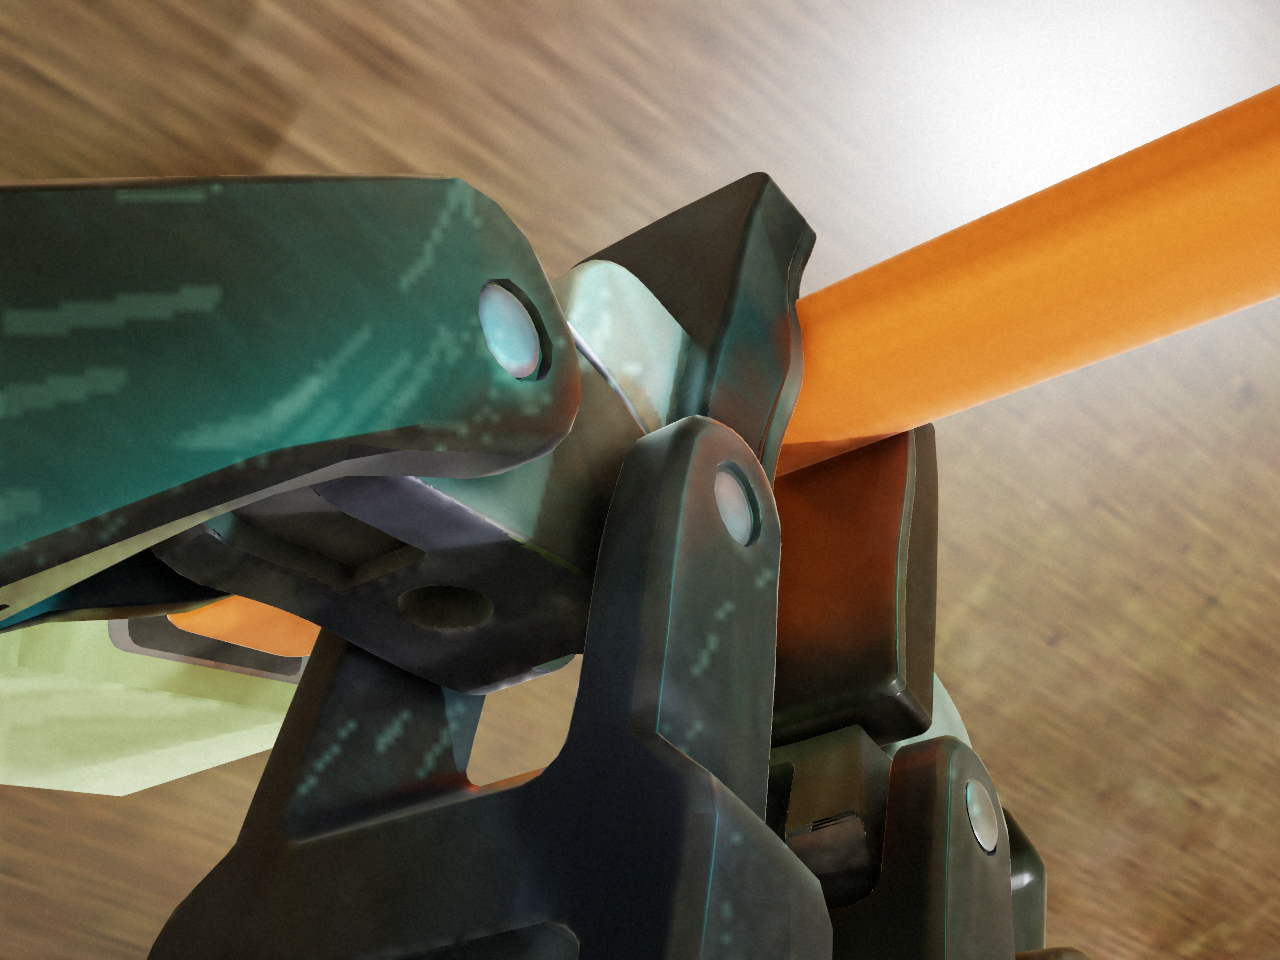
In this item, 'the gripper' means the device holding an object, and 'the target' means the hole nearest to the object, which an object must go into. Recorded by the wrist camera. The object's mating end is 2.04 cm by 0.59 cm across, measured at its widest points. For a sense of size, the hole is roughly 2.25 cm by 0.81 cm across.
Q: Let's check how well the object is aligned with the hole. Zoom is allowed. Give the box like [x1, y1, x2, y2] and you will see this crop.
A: [70, 420, 440, 790]
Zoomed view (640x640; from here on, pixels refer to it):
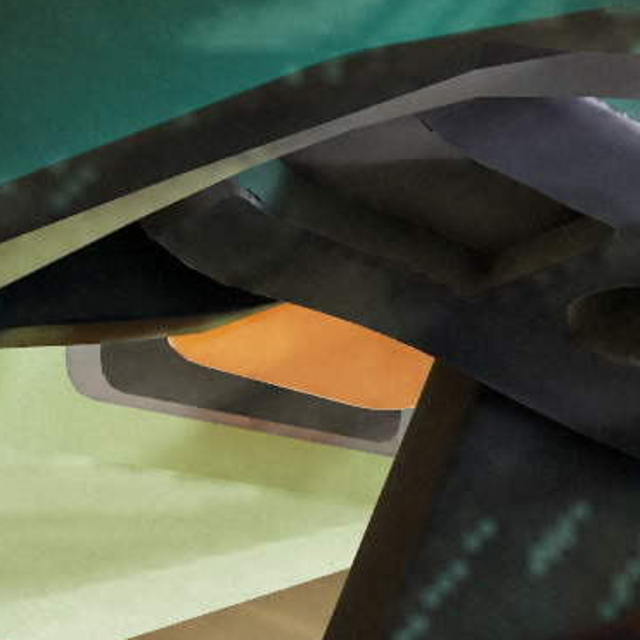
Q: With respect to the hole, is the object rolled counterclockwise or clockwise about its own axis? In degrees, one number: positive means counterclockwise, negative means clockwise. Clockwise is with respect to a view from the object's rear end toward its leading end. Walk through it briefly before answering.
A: Across its leading end, its midline runs from (272, 392) to (277, 306)
Matched to the hole, that would run from (273, 392) to (276, 306)
So it's rolled about 1° clockwise
Answer: -1
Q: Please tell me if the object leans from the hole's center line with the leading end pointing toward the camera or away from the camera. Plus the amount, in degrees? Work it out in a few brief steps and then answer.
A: If it were straight, the object would be seen about 39° from end-on
It's seen about 42° from end-on
Its rear end leans 42 - 39 = 3° away from the camera, so its leading end points toward the camera
Answer: 3° toward
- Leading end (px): (274, 349)
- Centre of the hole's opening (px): (260, 358)
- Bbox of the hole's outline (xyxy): [97, 262, 403, 447]
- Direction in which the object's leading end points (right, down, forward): [-0.81, 0.32, 0.49]
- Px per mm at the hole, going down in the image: 15.4
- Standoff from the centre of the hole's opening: 1.6 mm
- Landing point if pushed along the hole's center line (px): (259, 355)
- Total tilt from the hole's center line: 3°
